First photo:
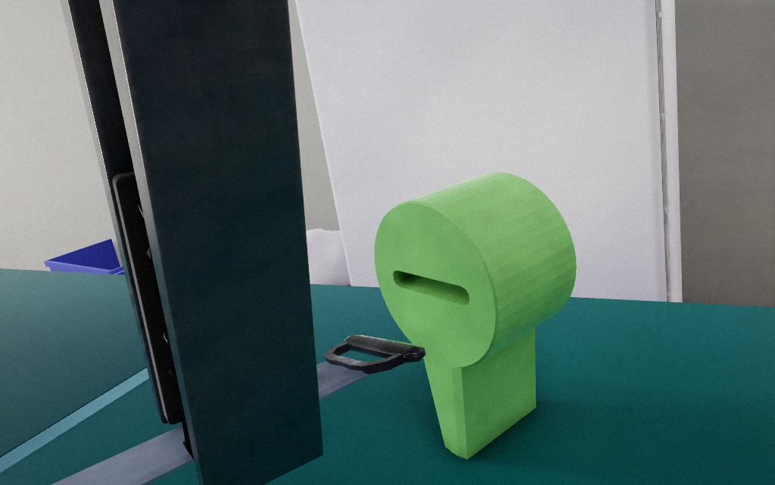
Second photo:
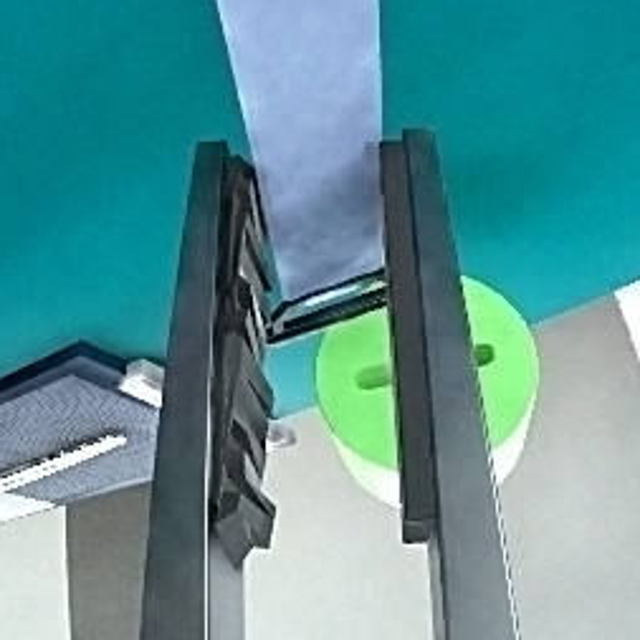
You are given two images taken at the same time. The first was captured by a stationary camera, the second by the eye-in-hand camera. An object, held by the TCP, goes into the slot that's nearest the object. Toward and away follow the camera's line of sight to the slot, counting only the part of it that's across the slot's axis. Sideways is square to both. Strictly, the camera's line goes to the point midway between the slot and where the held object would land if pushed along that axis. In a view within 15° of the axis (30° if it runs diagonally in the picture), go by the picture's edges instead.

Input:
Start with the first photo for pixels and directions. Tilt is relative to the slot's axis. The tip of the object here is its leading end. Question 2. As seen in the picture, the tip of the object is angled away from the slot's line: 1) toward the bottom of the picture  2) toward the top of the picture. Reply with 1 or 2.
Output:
1
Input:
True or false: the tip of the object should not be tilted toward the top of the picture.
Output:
False
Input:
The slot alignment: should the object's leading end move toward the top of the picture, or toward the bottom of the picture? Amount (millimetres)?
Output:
up, 7.7 mm
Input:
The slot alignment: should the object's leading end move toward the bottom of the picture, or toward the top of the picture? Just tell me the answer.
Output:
up
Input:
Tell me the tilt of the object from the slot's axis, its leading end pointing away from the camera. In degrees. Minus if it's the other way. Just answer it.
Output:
-1
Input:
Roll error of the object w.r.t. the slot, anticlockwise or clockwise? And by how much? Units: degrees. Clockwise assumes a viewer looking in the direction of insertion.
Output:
anticlockwise, 10 degrees
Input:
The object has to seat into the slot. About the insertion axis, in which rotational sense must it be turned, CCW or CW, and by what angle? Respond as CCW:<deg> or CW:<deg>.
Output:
CW:10
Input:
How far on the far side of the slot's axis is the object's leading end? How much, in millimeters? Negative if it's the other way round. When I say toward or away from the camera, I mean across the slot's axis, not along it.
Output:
-11.8
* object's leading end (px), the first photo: [390, 343]
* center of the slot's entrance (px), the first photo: [428, 286]
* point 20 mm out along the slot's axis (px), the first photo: [367, 315]
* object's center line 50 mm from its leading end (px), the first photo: [153, 458]
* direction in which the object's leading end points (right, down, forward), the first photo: [0.79, -0.28, 0.55]
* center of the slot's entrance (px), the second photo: [425, 366]
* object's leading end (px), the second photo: [338, 320]
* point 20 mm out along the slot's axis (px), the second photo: [420, 322]
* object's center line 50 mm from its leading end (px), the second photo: [295, 132]
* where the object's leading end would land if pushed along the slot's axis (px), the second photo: [355, 376]
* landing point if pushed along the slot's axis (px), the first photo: [469, 301]
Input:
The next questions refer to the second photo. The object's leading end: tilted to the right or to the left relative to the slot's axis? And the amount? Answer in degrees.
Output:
left, 2 degrees
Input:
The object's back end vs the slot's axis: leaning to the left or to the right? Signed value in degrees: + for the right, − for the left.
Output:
2
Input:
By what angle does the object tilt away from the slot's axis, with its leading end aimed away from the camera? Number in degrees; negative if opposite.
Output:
1
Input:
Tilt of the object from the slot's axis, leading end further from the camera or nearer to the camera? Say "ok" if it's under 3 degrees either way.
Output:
ok
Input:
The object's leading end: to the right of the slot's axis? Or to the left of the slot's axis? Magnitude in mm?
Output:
left, 14.1 mm
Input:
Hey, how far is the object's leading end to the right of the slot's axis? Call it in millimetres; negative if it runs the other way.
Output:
-14.1
